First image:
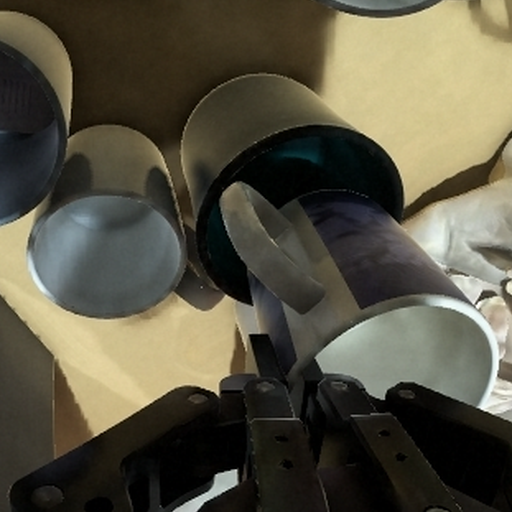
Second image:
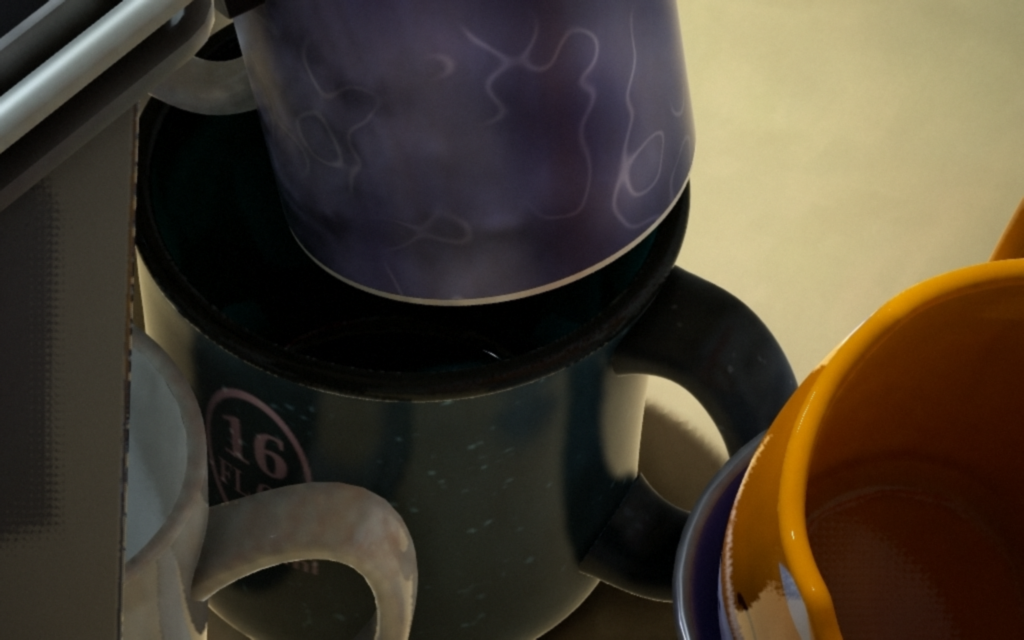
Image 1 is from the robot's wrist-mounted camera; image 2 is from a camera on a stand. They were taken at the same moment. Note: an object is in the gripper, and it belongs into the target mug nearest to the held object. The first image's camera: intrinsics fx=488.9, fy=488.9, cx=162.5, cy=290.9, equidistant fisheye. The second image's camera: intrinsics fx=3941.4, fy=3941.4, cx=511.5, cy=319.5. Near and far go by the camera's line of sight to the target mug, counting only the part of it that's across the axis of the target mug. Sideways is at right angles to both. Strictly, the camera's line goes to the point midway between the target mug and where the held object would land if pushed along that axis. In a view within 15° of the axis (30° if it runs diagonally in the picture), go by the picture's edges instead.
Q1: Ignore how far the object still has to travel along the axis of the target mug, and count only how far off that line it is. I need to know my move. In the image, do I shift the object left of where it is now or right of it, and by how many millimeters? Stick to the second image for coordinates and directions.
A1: Left of it, 14 mm
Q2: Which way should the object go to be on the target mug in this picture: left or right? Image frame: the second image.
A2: left
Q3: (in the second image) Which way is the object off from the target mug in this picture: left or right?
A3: right
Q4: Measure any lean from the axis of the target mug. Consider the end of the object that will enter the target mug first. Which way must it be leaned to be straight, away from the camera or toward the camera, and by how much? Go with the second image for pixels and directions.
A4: Away from the camera, 6°
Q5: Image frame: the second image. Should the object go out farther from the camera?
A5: Yes
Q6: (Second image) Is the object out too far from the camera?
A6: No
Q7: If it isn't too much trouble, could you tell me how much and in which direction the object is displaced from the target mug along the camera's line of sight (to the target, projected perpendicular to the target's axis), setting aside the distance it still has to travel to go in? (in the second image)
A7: 7 mm toward the camera
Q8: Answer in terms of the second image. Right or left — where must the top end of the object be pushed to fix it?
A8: It must be pushed to the right.
